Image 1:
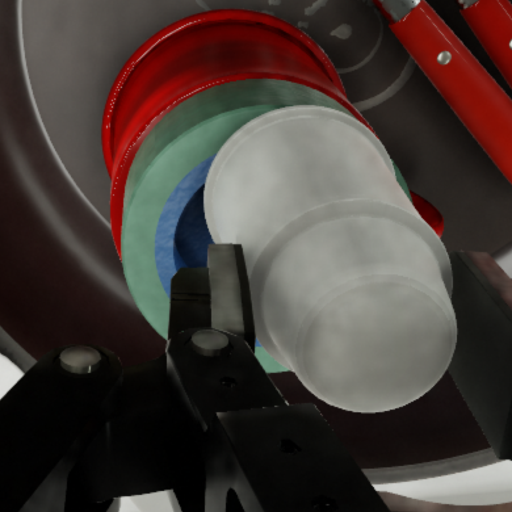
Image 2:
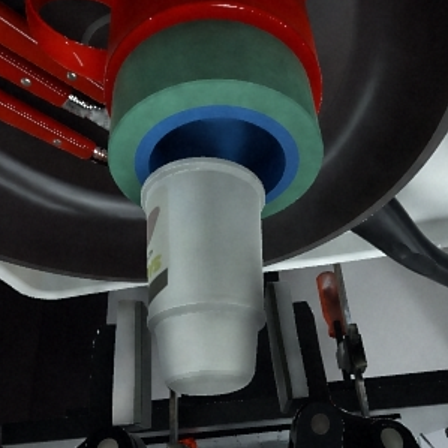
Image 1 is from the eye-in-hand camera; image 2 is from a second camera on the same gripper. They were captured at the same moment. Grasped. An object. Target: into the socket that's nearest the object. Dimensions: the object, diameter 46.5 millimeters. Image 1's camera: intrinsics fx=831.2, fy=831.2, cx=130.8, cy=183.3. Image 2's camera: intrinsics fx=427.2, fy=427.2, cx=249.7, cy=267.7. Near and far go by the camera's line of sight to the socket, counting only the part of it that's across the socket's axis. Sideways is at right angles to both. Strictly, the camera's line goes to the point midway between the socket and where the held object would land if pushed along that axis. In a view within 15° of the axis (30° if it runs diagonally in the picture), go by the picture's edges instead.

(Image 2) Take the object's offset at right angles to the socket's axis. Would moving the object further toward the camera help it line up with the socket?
Yes

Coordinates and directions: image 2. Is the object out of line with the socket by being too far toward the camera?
No

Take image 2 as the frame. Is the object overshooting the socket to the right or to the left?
left

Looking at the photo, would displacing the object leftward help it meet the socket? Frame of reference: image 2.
No
